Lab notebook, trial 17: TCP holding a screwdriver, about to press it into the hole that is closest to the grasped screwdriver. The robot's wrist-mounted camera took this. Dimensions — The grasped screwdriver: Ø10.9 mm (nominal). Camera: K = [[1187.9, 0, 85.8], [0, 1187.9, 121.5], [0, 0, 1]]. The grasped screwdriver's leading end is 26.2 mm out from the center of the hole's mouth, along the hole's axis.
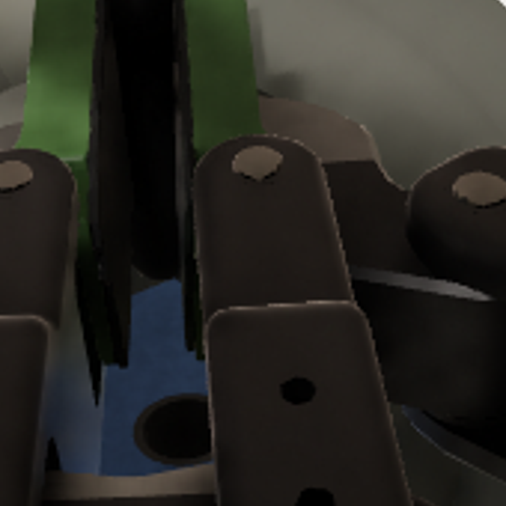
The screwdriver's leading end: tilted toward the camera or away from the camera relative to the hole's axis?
Toward
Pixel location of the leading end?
(164,272)
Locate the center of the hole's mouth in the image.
(185,428)
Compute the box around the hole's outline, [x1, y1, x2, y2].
[142, 399, 229, 459]
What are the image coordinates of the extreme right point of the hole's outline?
(229,423)
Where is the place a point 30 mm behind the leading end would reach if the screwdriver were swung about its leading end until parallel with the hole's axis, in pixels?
(137,57)
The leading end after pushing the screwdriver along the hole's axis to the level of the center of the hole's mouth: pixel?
(185,430)
